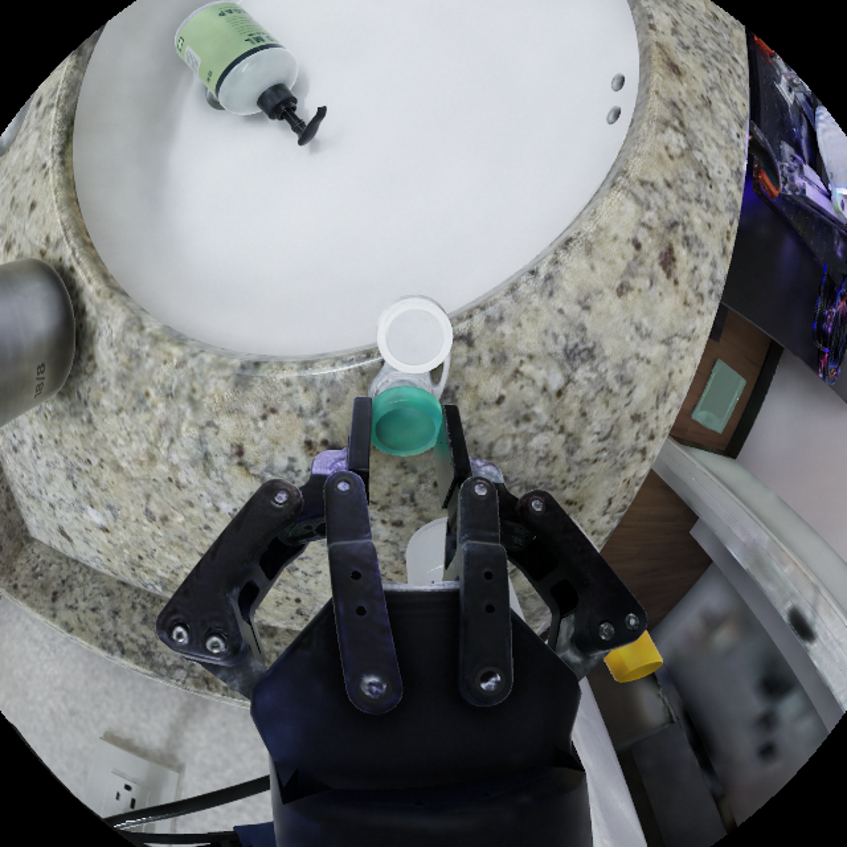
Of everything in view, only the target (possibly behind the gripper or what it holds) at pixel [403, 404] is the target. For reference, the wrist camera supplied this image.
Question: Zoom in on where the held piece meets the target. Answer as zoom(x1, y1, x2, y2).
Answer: zoom(340, 350, 480, 490)
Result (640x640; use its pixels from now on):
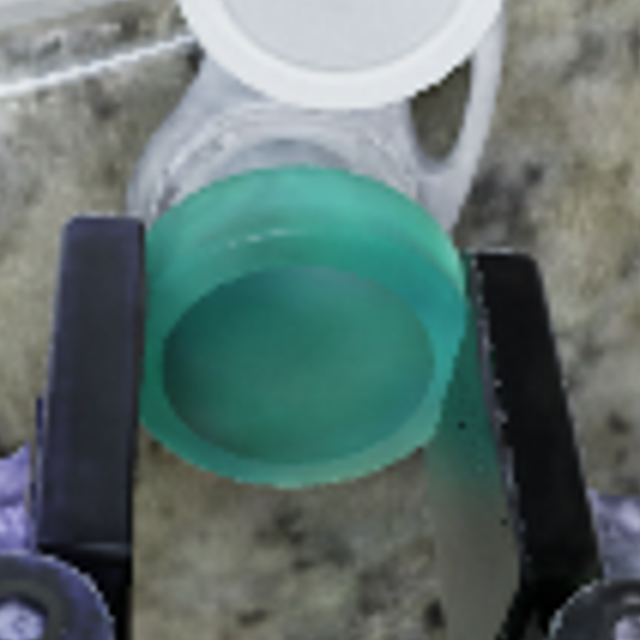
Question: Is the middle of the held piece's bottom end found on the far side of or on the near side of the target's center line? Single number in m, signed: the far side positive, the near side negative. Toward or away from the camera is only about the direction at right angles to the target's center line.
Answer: -0.0001
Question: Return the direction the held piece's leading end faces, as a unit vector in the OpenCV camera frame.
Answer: [-0.08, -0.68, 0.73]
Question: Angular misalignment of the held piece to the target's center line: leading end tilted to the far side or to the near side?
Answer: Near side
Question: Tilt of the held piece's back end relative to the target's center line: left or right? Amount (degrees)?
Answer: Left, 2 degrees
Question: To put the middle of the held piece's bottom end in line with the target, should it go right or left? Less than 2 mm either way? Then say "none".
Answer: none
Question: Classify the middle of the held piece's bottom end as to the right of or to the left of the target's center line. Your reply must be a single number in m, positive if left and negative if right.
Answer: 0.0000
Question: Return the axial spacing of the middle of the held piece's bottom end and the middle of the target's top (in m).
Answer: 0.0112 m
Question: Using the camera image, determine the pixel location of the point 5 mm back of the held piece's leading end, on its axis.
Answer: [295, 338]
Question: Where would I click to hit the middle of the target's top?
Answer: [289, 252]
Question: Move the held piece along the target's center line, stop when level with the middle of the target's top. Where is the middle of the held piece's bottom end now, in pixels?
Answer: [288, 251]
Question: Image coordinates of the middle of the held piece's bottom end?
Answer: [293, 300]
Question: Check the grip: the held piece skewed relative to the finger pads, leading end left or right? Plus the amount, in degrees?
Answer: 0 degrees
